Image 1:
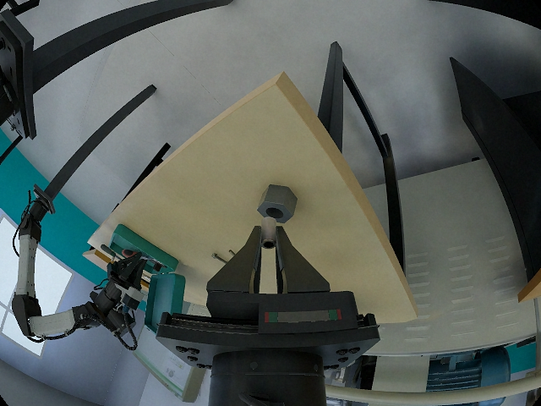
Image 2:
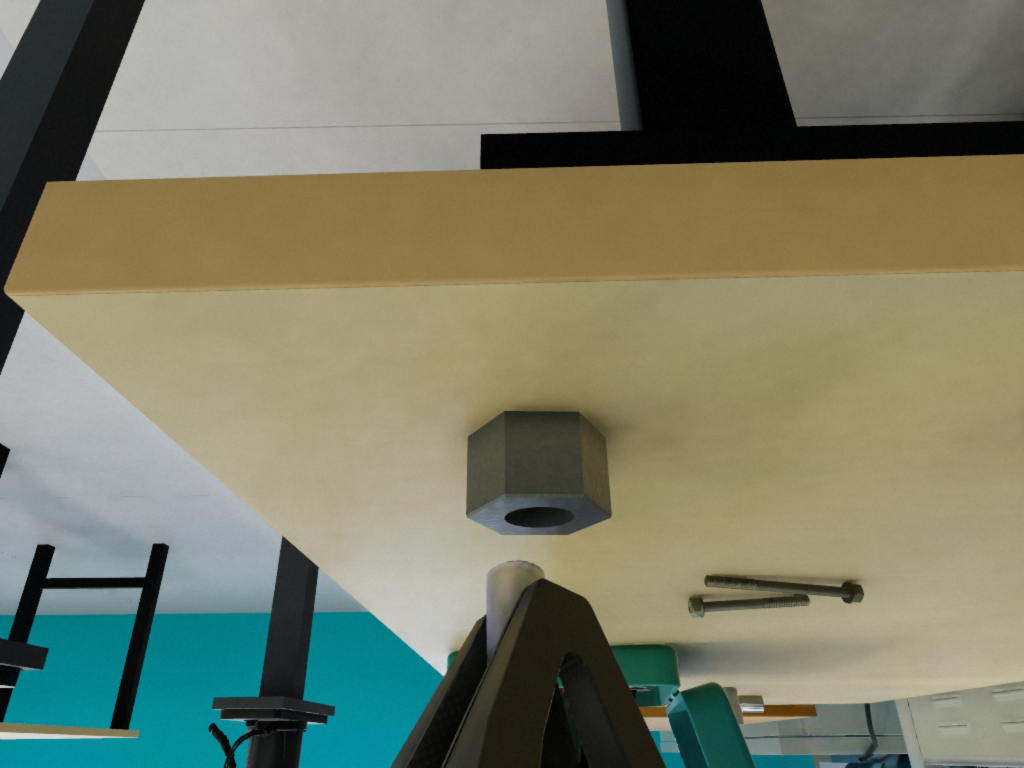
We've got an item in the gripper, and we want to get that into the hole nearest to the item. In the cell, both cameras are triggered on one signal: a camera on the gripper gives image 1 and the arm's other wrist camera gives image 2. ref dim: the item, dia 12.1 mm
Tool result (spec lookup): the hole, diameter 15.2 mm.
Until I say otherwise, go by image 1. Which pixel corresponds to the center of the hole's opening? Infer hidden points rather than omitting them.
(274, 213)
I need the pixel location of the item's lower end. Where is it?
(268, 221)
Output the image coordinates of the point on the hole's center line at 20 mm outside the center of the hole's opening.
(268, 233)
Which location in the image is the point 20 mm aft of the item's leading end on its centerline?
(268, 241)
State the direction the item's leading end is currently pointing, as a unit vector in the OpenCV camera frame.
[0.00, -0.69, 0.72]
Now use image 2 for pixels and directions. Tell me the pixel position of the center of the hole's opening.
(539, 517)
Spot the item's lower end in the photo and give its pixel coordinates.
(515, 574)
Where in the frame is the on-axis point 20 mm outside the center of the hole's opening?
(542, 613)
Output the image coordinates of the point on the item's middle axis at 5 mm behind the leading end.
(516, 596)
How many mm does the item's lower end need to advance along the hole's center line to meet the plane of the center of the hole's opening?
12.5 mm
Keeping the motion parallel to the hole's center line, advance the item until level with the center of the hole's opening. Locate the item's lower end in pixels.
(514, 515)
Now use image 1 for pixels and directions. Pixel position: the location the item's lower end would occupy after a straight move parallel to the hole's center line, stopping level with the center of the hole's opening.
(272, 208)
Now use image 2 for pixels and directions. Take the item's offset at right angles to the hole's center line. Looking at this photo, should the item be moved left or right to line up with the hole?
It should be moved right.
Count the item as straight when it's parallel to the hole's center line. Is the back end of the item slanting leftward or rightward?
It slants rightward.
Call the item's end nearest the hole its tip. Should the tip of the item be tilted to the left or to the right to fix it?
The tip should be tilted to the right.
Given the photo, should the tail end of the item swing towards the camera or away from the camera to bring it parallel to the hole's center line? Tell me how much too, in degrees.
Away, 17 degrees
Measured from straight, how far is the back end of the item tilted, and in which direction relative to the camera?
17°, toward the camera
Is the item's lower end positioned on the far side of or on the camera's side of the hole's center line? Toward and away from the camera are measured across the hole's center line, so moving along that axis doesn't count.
Camera's side
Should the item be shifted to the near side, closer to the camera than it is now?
No
